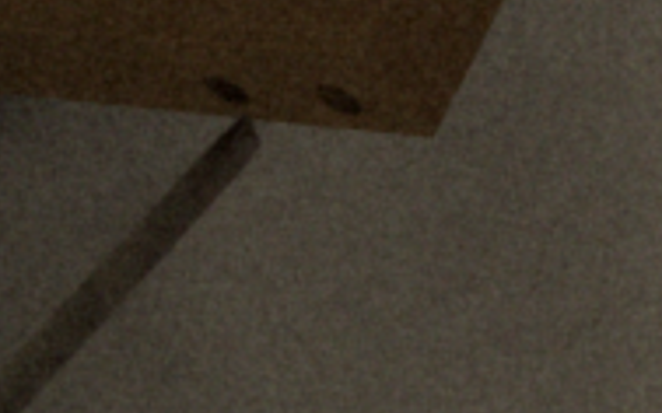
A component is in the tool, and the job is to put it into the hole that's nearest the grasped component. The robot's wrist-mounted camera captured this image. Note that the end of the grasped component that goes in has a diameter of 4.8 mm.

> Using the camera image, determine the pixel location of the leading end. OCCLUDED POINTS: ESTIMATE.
(253, 129)
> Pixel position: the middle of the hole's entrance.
(226, 89)
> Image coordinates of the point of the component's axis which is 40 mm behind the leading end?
(39, 360)
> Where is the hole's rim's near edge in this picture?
(230, 81)
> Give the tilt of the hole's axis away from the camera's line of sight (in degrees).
67°
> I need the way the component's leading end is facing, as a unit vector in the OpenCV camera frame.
[0.59, -0.62, 0.52]
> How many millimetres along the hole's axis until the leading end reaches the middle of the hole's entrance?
3.3 mm
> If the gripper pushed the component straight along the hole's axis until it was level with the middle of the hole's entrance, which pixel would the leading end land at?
(265, 106)
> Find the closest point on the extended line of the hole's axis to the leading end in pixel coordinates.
(213, 112)
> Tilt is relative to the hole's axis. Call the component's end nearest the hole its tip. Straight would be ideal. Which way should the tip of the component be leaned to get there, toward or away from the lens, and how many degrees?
Toward the lens, 11°
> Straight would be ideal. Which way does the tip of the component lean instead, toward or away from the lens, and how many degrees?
Away from the lens, 11°
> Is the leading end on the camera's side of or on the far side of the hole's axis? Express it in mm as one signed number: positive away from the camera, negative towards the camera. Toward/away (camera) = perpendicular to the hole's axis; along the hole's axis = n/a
-1.5
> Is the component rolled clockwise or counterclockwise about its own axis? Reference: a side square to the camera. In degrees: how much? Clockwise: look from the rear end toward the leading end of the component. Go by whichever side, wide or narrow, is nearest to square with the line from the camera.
Unclear from this view: probably between 55° clockwise and 14° clockwise. A closer look or another angle would help.
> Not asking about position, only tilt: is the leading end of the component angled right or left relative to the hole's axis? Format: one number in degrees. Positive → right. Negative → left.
12
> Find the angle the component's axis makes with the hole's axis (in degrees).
16°
